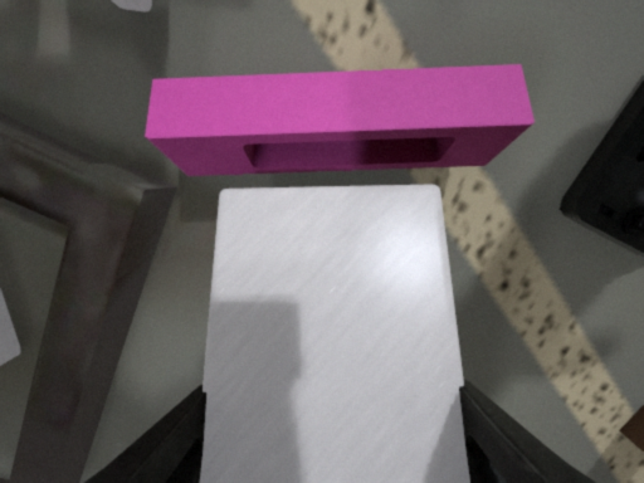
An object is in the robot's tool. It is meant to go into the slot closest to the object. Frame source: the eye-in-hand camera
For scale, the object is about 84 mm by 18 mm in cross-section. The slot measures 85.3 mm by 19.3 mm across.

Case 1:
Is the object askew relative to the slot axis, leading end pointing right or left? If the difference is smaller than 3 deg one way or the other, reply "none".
none
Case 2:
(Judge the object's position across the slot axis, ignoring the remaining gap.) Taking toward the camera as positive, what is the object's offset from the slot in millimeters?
2 mm
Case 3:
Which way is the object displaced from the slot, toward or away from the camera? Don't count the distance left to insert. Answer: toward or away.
toward
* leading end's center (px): [328, 193]
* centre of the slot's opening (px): [347, 153]
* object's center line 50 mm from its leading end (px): [330, 321]
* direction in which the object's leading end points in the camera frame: [-0.01, -0.97, 0.24]
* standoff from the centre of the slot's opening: 19 mm
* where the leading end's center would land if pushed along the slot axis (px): [327, 152]
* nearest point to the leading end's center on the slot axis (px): [349, 194]
